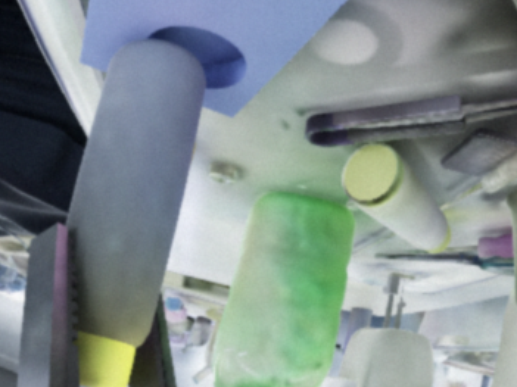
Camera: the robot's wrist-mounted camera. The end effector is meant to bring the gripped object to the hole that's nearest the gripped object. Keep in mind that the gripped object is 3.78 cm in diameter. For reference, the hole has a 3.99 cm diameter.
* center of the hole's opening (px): [194, 60]
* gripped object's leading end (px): [158, 70]
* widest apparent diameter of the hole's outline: 105 px
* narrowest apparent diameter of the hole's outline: 58 px
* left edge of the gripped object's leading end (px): [113, 59]
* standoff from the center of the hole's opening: 4.9 mm
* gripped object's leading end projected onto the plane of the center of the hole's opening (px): [161, 60]
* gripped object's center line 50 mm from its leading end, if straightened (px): [120, 190]

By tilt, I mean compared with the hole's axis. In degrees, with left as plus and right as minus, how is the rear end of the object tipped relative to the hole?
-3°

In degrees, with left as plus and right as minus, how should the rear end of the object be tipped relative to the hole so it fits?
+3°

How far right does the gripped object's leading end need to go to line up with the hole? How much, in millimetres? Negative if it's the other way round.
12.1

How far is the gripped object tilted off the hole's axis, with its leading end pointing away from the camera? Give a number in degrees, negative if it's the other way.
9

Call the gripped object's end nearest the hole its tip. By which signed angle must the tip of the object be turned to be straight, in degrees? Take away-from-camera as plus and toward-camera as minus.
-9°

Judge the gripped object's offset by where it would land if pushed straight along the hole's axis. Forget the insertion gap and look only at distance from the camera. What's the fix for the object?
Move it toward the camera.

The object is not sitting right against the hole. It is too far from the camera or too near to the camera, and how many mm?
Too far from the camera, by 7.0 mm.
